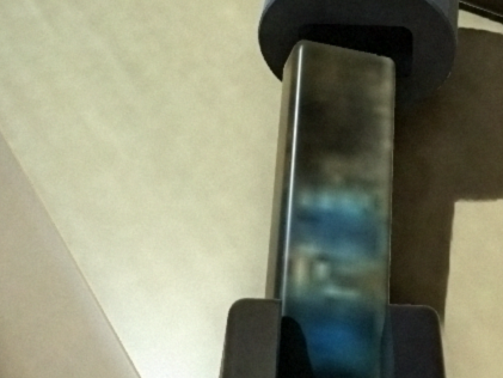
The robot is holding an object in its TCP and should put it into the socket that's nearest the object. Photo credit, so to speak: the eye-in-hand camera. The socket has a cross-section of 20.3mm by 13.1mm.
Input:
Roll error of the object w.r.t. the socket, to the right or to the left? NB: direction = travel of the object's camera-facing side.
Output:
Right

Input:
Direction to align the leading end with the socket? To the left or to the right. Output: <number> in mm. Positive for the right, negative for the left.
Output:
3

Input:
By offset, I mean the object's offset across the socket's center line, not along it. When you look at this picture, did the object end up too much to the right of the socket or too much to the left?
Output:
left

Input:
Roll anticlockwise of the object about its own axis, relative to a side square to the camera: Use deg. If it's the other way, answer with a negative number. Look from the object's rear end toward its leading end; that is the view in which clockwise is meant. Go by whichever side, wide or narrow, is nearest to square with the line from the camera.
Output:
-15

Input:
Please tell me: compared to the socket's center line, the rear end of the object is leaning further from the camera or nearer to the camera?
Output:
Further

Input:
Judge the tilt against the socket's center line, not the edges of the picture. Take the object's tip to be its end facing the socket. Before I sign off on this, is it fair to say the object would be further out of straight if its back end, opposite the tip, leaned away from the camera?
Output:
Yes

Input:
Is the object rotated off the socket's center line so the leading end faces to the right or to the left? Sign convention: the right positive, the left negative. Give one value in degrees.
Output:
-5

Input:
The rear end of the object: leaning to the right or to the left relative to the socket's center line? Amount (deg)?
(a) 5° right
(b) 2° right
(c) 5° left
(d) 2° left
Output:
a

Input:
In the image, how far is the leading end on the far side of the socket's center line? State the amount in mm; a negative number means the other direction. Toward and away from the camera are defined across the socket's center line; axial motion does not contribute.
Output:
0

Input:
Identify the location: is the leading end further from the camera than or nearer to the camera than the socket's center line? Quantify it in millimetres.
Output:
0 mm
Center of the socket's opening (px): (356, 51)
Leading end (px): (339, 59)
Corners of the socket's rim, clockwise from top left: (296, 23), (412, 26), (412, 78), (304, 74)
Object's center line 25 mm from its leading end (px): (332, 191)
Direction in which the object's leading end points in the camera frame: [0.04, -0.94, 0.33]
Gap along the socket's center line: 2 mm
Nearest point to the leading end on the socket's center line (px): (355, 60)
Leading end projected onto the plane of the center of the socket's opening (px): (340, 50)
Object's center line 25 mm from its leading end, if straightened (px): (321, 174)
